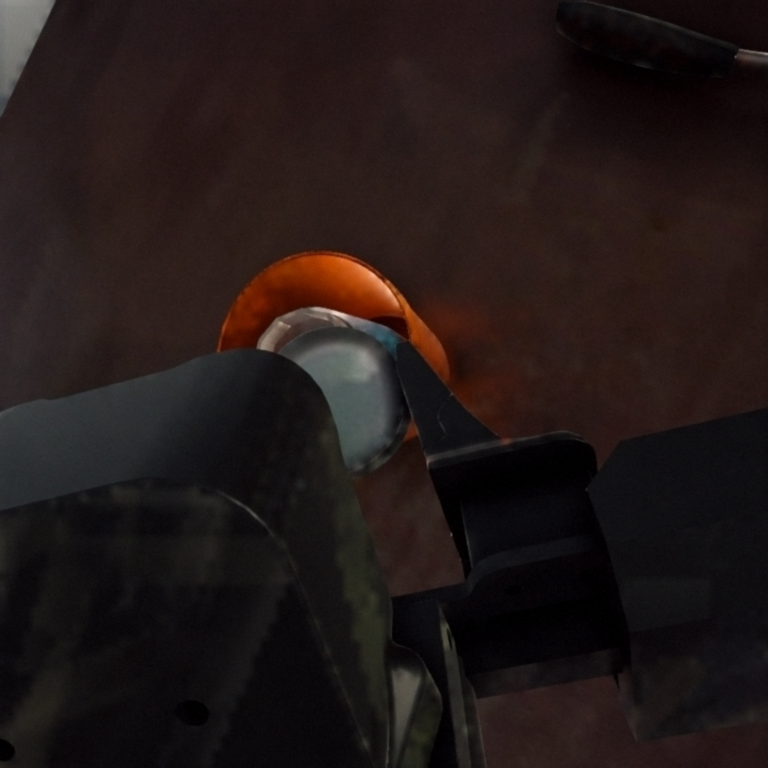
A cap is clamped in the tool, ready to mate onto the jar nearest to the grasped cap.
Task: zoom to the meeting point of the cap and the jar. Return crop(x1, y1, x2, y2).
crop(100, 160, 530, 590)
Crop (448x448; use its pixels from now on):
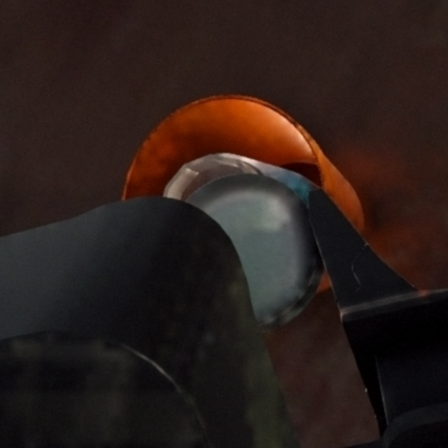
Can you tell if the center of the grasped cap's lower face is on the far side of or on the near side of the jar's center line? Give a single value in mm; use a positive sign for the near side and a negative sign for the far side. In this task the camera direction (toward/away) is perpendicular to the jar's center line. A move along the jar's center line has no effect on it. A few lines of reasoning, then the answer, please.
Leading end at [250, 258], jar at [210, 212]
Gap along the axis ≈ 13.0 mm
Pushed straight on, it lands at [267, 260]
Its miss has a component of 65.6 px to the near side
Scale that way ≈ 3.04 px/mm
Offset = 65.6 / 3.04 = 21.6 mm
So: 21.6
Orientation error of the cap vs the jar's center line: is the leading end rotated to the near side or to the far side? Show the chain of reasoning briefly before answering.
Leading end at [250, 258]
10 mm back along its center line: [241, 249]
If it were straight, that would be at [236, 256]
The difference has a component of 3.4 px to the near side
At about 3.46 px/mm, that's 3.4 / 3.46 = 1.0 mm
Its rear end leans asin(1.0 / 10) = 6° that way, so its leading end points to the far side
So: far side
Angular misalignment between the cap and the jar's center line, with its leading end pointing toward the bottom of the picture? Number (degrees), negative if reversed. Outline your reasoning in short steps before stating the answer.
Leading end at [250, 258]
10 mm back along its center line: [241, 249]
If it were straight, that would be at [236, 256]
The difference has a component of 7.4 px toward the top of the picture
At about 3.78 px/mm, that's 7.4 / 3.78 = 2.0 mm
Its rear end leans asin(2.0 / 10) = 12° that way, so its leading end points toward the bottom of the picture
So: 12
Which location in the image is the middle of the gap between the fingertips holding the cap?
[233, 225]
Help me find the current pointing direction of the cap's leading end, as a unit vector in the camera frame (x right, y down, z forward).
[0.19, 0.26, 0.95]
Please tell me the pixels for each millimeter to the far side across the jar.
2.9
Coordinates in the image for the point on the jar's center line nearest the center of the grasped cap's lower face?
[190, 207]
